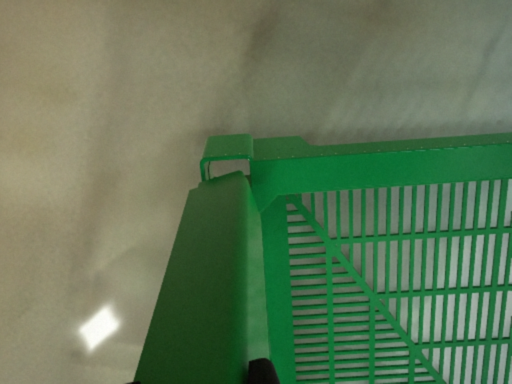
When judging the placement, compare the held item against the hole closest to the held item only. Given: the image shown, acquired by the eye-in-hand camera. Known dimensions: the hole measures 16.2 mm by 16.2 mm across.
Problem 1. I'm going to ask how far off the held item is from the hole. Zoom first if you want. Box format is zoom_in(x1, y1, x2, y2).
zoom_in(140, 130, 320, 310)
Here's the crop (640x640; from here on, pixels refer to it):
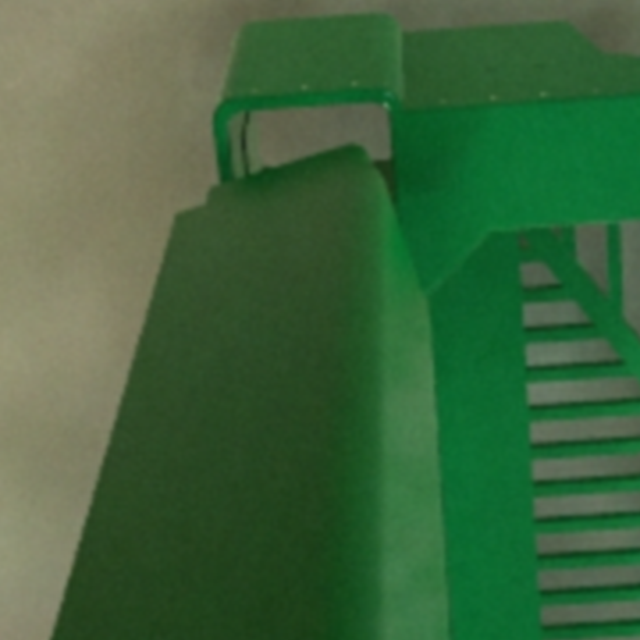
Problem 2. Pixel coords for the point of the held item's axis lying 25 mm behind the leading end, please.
(302, 331)
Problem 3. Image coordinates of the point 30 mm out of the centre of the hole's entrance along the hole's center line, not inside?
(300, 311)
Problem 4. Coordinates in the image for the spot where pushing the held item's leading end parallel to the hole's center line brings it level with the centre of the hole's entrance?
(315, 207)
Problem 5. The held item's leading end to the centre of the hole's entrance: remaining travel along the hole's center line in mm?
7 mm
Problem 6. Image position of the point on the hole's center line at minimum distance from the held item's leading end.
(311, 210)
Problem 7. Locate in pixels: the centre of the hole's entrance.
(314, 183)
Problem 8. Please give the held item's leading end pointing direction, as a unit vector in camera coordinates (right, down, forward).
[-0.01, -0.33, 0.95]
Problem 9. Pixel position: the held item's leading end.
(312, 234)
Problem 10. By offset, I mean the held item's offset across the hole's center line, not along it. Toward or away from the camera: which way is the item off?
Away from the camera
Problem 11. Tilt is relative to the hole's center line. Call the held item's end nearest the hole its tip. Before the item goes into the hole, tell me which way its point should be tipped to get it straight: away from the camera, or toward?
Toward
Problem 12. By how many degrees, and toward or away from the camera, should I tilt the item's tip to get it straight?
4 degrees, toward the camera.
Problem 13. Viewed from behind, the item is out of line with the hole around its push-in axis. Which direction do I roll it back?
Clockwise
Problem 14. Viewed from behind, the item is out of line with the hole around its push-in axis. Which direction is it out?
Counterclockwise
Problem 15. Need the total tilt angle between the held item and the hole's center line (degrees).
4
